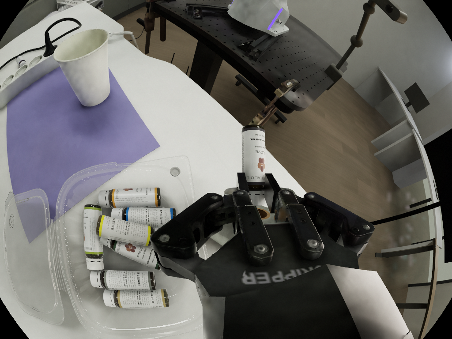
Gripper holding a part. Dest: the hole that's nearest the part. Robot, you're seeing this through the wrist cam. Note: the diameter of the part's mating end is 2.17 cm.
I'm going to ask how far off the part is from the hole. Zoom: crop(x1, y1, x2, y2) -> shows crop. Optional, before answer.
crop(190, 110, 330, 250)
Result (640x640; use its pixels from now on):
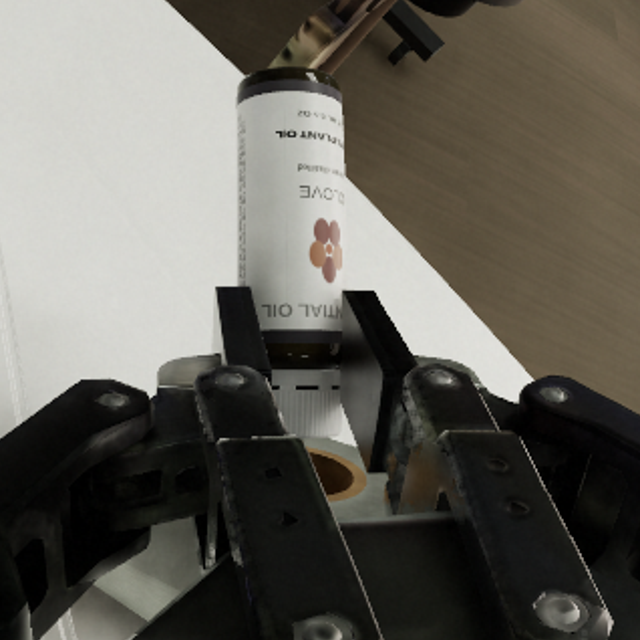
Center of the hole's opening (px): [299, 471]
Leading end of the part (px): [291, 435]
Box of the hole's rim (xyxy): [244, 449, 353, 496]
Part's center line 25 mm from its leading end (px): [291, 318]
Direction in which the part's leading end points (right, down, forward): [-0.01, 0.99, -0.14]
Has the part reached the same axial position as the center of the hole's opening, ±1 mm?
No
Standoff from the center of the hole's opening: 10.1 mm
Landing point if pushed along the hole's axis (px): [284, 478]
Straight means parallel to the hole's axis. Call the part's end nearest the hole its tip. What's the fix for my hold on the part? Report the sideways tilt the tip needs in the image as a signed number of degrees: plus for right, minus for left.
-8.0°
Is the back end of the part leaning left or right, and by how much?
Left, 8.0°
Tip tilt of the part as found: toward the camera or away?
As found, the tip is tilted 17.8° toward the camera.
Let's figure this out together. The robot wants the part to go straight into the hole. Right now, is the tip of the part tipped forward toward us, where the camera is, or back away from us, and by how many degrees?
Forward toward us, 17.8 degrees.
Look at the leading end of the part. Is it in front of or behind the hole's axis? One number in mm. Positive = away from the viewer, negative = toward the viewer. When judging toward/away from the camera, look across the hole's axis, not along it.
-4.9
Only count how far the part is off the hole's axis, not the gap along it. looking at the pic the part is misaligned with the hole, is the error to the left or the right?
to the left
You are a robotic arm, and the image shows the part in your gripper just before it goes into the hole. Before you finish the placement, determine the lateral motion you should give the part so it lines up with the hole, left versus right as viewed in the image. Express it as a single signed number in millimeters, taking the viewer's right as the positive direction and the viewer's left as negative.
+3.0 mm
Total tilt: 19.4°
